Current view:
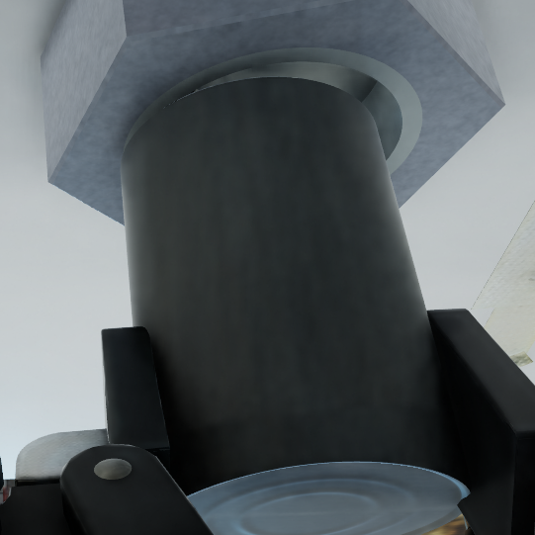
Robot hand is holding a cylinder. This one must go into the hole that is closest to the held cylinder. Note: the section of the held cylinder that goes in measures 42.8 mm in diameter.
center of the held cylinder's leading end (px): (246, 155)
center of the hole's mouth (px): (270, 147)
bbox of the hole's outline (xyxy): [142, 61, 402, 217]
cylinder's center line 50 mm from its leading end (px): (295, 437)
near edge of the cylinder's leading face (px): (231, 76)
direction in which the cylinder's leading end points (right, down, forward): [-0.05, -0.85, 0.52]
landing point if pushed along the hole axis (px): (243, 136)
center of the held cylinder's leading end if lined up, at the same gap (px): (274, 166)
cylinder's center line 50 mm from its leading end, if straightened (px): (296, 438)
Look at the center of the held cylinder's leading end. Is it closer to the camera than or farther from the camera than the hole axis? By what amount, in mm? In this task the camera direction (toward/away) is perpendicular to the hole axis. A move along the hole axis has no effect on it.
closer, 4.7 mm
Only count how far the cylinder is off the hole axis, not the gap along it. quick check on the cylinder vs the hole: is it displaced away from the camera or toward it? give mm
toward the camera, 4.7 mm
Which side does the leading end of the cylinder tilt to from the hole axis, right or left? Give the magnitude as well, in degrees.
0°
